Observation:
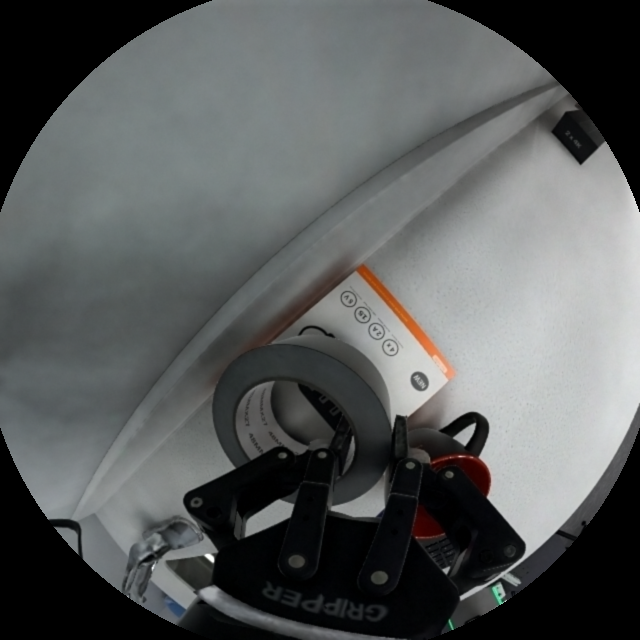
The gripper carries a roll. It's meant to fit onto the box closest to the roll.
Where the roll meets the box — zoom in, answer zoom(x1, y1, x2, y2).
zoom(120, 150, 500, 530)
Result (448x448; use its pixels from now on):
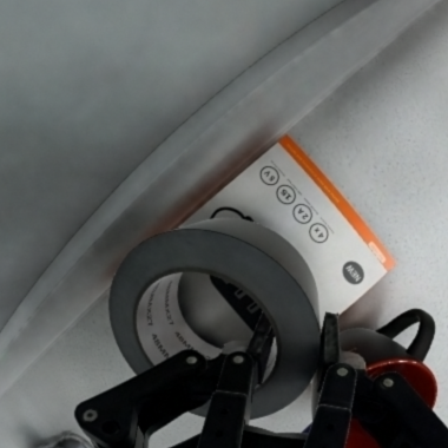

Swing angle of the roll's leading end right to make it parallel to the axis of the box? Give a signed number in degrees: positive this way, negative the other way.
-6.2

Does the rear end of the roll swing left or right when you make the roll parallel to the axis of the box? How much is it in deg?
Right, 6.2 degrees

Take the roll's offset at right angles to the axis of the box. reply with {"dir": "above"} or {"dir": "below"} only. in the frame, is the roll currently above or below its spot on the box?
{"dir": "below"}

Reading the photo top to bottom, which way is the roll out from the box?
Toward the bottom

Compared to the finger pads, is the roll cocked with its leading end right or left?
Left

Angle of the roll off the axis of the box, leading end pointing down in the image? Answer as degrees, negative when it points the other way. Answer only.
-8.3

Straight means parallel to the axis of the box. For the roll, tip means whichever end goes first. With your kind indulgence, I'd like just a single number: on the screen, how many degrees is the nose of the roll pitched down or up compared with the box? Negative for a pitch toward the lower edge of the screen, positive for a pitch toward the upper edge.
+8.3°

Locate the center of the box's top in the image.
(240, 286)

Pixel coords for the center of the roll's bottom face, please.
(229, 304)

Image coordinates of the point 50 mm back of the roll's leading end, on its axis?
(200, 341)

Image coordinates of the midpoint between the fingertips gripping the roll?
(299, 326)

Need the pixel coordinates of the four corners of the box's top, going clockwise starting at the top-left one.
(105, 290), (287, 132), (397, 264), (198, 406)

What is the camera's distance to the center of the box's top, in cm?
19.6 cm

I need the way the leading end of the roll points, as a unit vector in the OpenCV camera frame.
[0.26, -0.05, 0.96]

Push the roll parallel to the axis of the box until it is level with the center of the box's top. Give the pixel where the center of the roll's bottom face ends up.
(232, 298)

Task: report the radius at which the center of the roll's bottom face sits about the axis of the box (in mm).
10.8 mm
